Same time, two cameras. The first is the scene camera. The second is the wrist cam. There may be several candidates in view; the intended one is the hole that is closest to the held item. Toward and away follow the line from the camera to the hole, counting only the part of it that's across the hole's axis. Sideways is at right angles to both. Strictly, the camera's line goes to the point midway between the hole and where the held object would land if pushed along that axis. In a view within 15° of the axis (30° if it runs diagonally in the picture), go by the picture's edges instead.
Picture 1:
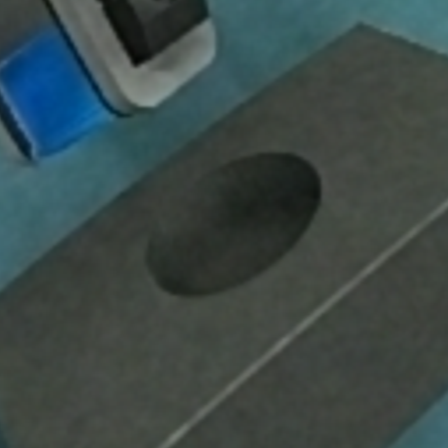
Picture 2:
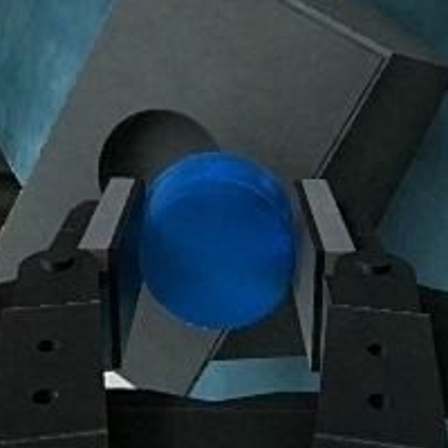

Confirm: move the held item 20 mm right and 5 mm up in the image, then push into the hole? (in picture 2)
No. That move goes the wrong way. Tilt the held item's rear end 15.8 deg left and 9.2 deg up in the image, pivoting on its leading end. Shift the held item 20 mm left and 5 mm up in the image. Then guide it straight in.

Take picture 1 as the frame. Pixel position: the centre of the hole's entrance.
(230, 219)

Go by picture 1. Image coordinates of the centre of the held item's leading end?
(111, 109)

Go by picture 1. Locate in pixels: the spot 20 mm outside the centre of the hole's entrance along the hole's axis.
(177, 125)

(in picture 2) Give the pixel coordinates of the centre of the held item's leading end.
(217, 223)

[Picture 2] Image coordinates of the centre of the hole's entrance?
(161, 177)

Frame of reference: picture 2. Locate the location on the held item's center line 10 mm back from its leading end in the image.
(217, 244)

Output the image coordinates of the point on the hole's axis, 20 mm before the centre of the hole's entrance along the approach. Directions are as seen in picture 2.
(129, 195)

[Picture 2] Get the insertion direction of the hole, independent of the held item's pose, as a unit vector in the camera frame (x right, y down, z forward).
[0.30, -0.08, 0.95]

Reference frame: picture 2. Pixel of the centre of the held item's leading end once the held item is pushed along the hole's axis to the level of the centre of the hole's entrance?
(240, 201)

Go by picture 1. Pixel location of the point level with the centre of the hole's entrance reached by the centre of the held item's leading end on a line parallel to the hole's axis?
(162, 197)

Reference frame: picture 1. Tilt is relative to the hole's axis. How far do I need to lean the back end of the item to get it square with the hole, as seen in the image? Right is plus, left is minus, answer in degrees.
1.9°

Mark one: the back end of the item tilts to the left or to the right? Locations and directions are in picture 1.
left
